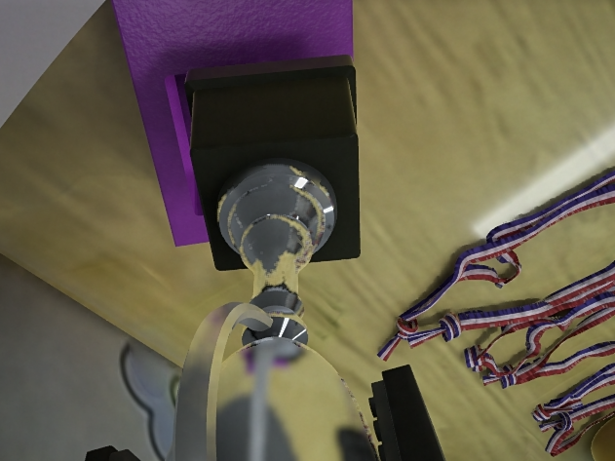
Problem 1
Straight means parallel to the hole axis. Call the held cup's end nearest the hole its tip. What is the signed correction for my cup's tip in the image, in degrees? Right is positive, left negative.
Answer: -5°

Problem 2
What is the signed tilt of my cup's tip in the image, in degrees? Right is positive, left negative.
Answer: 5°

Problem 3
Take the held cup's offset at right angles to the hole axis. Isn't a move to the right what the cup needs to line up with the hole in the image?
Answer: No

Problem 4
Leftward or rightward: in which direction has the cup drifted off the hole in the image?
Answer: Rightward

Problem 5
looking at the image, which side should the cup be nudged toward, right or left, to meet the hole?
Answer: left

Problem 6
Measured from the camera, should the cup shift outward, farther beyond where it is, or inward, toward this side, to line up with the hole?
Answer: Outward

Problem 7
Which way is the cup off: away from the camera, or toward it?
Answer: toward

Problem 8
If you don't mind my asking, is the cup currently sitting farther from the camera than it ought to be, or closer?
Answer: closer
